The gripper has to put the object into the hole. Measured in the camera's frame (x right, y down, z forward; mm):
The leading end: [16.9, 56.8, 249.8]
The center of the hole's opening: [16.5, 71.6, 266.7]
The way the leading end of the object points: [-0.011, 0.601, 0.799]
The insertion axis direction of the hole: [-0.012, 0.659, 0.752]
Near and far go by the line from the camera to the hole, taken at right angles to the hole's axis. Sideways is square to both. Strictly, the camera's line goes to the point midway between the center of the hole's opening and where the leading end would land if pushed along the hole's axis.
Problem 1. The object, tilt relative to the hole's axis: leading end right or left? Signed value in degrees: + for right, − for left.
-0.6
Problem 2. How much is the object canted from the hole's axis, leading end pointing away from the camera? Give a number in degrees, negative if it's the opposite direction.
4.2
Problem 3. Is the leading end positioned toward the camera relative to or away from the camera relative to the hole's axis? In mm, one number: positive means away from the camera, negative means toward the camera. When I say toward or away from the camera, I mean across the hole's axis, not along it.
0.1
